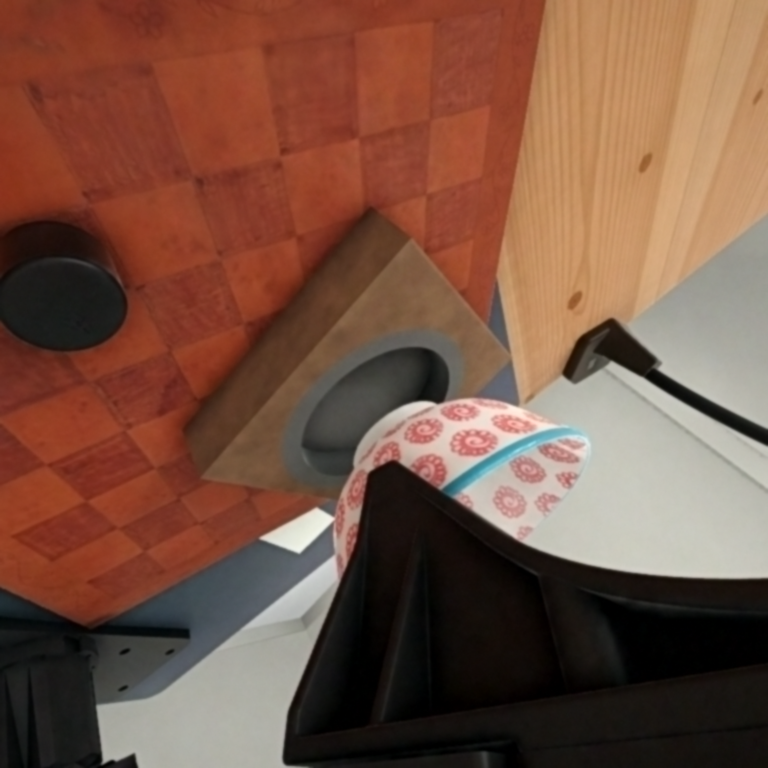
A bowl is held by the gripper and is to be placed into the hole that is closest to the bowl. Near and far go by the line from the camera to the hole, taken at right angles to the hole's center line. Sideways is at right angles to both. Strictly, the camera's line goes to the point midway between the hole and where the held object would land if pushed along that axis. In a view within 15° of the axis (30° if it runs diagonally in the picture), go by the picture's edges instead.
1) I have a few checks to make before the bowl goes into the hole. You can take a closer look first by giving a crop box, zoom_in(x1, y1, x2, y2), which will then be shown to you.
zoom_in(260, 300, 520, 560)
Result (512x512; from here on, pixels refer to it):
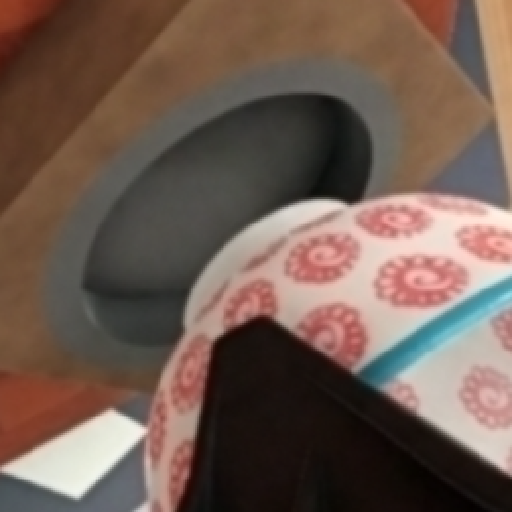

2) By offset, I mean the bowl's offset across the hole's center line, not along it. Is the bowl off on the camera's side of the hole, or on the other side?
the other side

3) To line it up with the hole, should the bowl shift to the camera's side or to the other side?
the camera's side
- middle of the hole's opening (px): [237, 229]
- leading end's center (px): [273, 275]
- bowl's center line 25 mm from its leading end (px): [332, 353]
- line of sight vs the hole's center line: 57°
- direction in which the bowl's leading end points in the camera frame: [-0.51, -0.63, 0.59]
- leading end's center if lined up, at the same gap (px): [271, 273]
